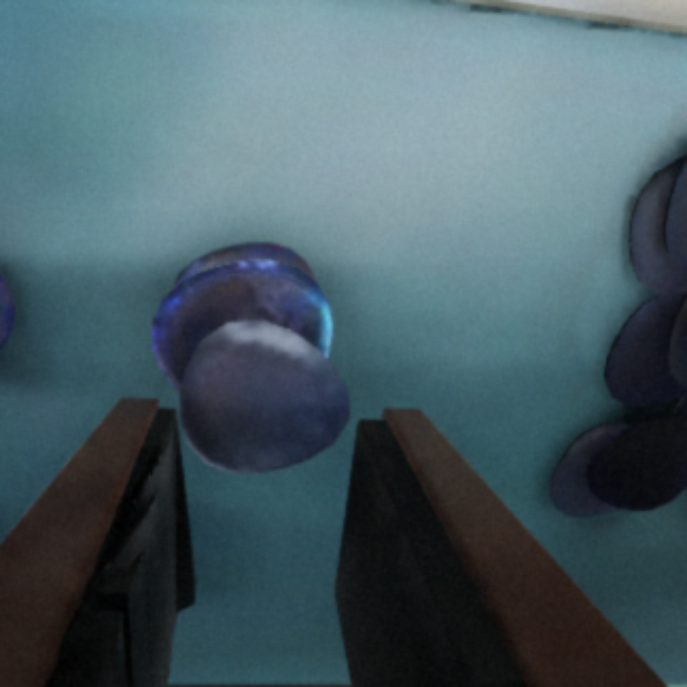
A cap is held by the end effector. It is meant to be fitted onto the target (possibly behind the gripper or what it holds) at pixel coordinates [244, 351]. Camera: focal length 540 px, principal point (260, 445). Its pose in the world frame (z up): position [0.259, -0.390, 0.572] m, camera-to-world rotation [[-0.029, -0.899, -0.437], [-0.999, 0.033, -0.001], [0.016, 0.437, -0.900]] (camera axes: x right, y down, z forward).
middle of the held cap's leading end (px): (260, 401)
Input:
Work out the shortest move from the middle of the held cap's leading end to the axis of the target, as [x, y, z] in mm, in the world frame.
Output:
[3.8, 1.8, 0.0]
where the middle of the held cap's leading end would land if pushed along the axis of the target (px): (259, 378)
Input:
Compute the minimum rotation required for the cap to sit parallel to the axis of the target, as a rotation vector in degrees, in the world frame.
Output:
[1, 7, 0]
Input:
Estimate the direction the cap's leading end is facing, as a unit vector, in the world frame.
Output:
[0.12, -0.01, -0.99]
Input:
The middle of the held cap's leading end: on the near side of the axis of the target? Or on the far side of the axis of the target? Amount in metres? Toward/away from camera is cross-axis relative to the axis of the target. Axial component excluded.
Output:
0.0037 m to the far side
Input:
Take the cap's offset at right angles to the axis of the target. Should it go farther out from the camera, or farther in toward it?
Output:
Farther in toward the camera, 3.7 mm.
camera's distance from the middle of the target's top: 7.0 cm
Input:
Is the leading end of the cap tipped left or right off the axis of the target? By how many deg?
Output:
0 degrees
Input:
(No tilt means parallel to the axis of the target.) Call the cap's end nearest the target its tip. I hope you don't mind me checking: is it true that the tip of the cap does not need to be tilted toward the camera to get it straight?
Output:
Yes
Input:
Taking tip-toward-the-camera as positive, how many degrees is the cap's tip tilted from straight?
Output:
7 degrees
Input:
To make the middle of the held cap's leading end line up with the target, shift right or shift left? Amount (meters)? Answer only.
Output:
0.0020 m left
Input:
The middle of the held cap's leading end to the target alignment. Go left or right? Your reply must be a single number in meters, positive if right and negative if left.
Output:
-0.0020
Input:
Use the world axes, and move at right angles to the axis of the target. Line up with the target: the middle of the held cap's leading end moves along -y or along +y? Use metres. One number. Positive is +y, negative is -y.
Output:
0.0018
